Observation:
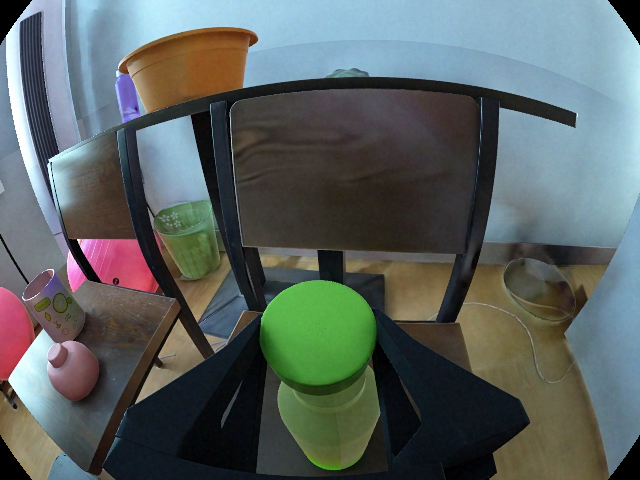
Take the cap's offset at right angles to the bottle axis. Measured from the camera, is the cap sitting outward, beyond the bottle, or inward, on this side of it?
Outward

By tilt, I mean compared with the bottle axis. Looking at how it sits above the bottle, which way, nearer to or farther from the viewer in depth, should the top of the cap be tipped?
Away from the viewer

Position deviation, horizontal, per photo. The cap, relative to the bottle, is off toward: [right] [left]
Left

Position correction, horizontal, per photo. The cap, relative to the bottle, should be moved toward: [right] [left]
Right

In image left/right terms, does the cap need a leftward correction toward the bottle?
No
